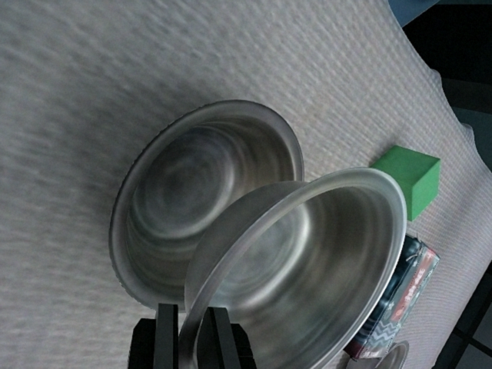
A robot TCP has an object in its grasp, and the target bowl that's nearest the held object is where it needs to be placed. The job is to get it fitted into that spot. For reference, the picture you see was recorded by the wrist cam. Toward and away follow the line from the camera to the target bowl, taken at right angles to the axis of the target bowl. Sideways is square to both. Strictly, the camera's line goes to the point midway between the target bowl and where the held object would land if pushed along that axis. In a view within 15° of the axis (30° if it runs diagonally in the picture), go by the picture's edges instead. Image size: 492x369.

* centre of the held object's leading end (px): [252, 249]
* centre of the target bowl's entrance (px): [223, 214]
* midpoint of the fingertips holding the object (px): [188, 339]
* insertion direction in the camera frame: [-0.61, -0.36, 0.71]
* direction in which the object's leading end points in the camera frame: [-0.56, -0.42, 0.71]
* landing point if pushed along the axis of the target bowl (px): [222, 225]
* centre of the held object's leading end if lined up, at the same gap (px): [254, 236]

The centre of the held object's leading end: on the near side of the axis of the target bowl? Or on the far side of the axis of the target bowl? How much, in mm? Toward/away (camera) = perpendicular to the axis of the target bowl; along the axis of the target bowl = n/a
5.1 mm to the far side

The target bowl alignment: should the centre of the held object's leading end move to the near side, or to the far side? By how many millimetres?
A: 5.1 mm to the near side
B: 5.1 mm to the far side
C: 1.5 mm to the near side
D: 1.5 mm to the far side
A

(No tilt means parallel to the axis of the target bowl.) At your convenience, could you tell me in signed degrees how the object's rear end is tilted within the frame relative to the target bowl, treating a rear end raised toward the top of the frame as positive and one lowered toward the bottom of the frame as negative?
-4.6°

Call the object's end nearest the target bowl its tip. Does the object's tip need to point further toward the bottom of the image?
Yes
